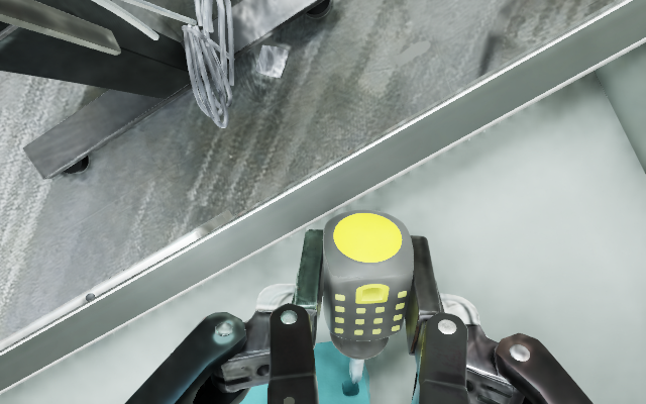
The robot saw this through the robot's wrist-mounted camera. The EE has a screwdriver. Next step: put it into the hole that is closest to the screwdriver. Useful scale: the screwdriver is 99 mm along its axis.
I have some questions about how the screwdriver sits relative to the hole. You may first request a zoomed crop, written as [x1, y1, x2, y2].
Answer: [310, 294, 420, 404]
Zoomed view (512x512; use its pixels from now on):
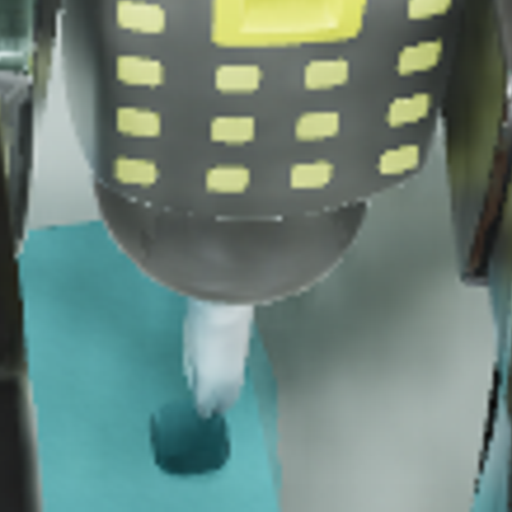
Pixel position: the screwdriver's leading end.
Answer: (210, 407)
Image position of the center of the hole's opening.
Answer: (189, 437)
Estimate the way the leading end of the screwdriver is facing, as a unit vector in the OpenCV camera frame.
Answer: [0.00, 0.73, 0.68]
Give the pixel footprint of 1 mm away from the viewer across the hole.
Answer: 9.7
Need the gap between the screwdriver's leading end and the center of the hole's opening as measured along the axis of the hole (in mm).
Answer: 1.9
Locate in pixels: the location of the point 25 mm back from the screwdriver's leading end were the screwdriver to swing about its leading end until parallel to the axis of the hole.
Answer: (207, 271)
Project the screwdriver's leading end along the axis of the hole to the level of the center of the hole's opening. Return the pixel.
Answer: (210, 416)
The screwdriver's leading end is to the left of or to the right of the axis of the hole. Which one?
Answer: right
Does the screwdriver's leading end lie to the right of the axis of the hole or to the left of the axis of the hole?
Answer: right
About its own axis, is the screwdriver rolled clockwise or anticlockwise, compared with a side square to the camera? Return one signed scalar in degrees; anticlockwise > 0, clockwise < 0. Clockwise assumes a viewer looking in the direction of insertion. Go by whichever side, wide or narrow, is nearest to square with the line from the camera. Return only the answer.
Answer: 21
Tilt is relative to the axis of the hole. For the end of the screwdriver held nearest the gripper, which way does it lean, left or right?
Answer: right
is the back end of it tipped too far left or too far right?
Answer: right
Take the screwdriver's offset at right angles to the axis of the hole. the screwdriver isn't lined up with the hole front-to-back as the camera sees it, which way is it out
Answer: back, away from the camera
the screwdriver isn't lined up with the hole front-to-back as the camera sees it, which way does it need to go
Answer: forward, toward the camera
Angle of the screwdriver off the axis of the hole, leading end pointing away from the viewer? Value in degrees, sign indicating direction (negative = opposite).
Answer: 1
